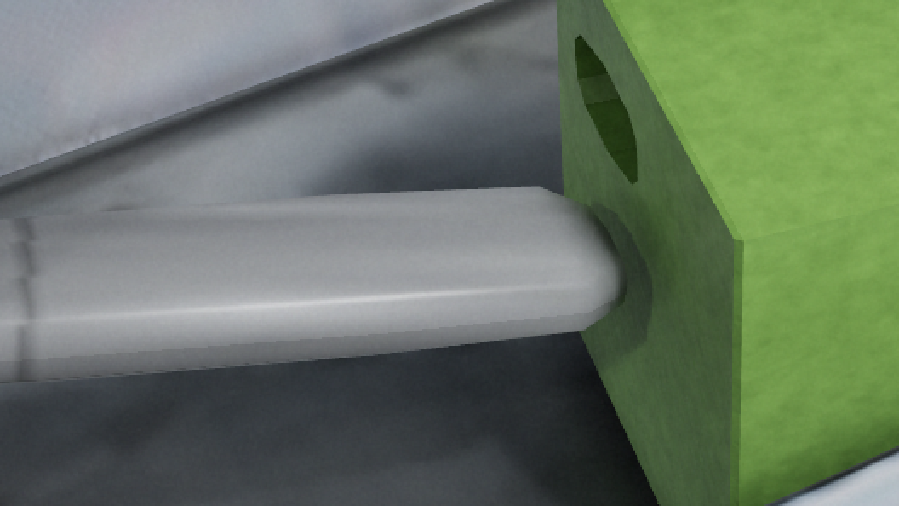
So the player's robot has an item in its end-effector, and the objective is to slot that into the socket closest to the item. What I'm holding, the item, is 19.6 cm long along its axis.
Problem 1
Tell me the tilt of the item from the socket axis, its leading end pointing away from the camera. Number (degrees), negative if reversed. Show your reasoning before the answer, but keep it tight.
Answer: If it were straight, the item would be seen about 77° from end-on
It's seen about 70° from end-on
Its rear end leans 77 - 70 = 7° nearer to the camera, so its leading end points further from the camera
Final answer: +7
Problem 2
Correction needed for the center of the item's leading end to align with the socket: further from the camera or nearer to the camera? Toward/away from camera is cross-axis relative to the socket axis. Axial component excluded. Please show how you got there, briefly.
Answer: Leading end at [612, 253], socket at [605, 108]
Gap along the axis ≈ 3.0 mm
Pushed straight in, it lands at [640, 247]
Its miss has a component of 3.6 px nearer to the camera
Scale that way ≈ 2.24 px/mm
Offset = 3.6 / 2.24 = 1.6 mm
Final answer: Further
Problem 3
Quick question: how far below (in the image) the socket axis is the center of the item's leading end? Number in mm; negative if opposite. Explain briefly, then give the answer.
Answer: Leading end at [612, 253], socket at [605, 108]
Gap along the axis ≈ 3.0 mm
Pushed straight in, it lands at [640, 247]
Its miss has a component of 142.8 px toward the bottom of the picture
Scale that way ≈ 9.74 px/mm
Offset = 142.8 / 9.74 = 14.7 mm
Final answer: +14.7
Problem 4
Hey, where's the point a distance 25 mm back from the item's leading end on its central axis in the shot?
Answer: [372, 271]
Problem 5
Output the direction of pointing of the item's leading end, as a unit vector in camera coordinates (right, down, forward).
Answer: [0.90, -0.04, 0.44]
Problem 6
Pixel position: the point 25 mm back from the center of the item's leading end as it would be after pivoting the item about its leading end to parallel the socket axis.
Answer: [371, 310]
